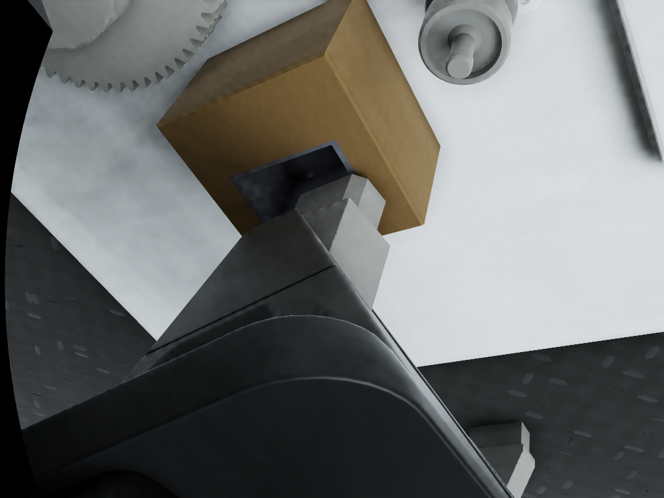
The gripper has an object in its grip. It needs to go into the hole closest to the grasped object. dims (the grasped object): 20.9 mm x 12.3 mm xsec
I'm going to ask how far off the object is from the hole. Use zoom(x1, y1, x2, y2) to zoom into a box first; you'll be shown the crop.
zoom(200, 50, 520, 370)
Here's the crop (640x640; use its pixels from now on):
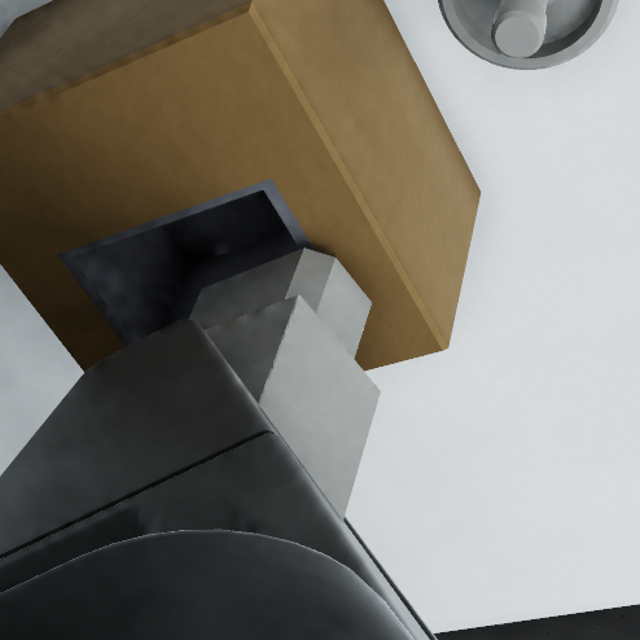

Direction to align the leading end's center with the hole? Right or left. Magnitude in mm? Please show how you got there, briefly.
Leading end at (277, 299), hole at (200, 279)
Gap along the axis ≈ 0.9 mm
Pushed straight in, it lands at (279, 292)
Its miss has a component of 78.5 px right
Scale that way ≈ 10.6 px/mm
Offset = 78.5 / 10.6 = 7.4 mm
Final answer: 7.4 mm left

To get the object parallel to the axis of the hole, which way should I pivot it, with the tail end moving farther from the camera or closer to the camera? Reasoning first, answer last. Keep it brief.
If it were straight, the object would be seen about 41° from end-on
It's seen about 46° from end-on
Its tail end leans 46 - 41 = 5° farther from the camera, so its leading end points closer to the camera
Final answer: closer

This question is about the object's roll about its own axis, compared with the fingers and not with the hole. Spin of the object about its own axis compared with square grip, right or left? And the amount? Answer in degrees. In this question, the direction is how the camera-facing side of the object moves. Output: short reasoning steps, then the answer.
Across its leading end, its midline runs from (251, 268) to (302, 328)
Square in the fingers, that would run from (255, 267) to (298, 329)
So it's rolled about 6° left
Final answer: 6° left

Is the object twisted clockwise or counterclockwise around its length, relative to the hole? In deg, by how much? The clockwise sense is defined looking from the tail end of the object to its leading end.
7° counterclockwise

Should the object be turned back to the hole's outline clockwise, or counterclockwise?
clockwise

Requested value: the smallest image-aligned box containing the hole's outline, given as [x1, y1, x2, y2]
[71, 189, 332, 357]

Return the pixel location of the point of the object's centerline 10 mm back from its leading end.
(247, 375)

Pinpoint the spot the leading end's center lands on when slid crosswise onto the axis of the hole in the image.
(197, 285)
